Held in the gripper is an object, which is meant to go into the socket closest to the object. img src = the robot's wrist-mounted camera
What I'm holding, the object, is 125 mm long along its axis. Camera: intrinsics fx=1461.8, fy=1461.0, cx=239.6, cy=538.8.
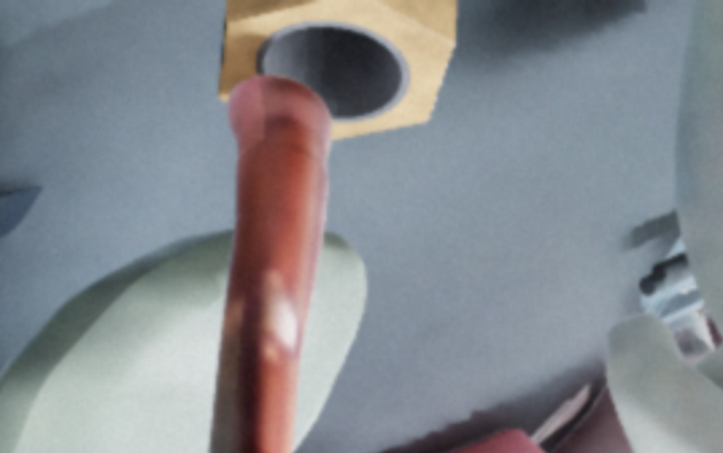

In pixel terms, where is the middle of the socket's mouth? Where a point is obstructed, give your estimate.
(331, 74)
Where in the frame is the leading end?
(279, 105)
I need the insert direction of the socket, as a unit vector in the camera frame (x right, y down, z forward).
[0.08, -0.95, 0.29]
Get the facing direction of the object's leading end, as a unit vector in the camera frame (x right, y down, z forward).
[0.05, -0.93, 0.37]
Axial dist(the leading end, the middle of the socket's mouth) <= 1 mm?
no
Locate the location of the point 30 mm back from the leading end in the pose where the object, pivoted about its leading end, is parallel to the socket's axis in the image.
(257, 394)
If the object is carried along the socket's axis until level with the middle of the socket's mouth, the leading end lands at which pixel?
(282, 72)
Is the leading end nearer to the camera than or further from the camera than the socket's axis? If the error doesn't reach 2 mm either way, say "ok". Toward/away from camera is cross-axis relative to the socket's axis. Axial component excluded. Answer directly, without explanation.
ok
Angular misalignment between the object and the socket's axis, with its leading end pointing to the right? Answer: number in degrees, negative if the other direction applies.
-2
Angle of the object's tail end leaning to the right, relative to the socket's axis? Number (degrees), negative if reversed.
2
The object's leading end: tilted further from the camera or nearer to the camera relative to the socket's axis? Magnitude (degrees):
further, 5°
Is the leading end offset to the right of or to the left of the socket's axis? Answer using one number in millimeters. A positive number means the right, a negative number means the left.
-4.8
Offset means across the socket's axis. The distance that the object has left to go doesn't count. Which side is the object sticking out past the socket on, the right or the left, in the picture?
left
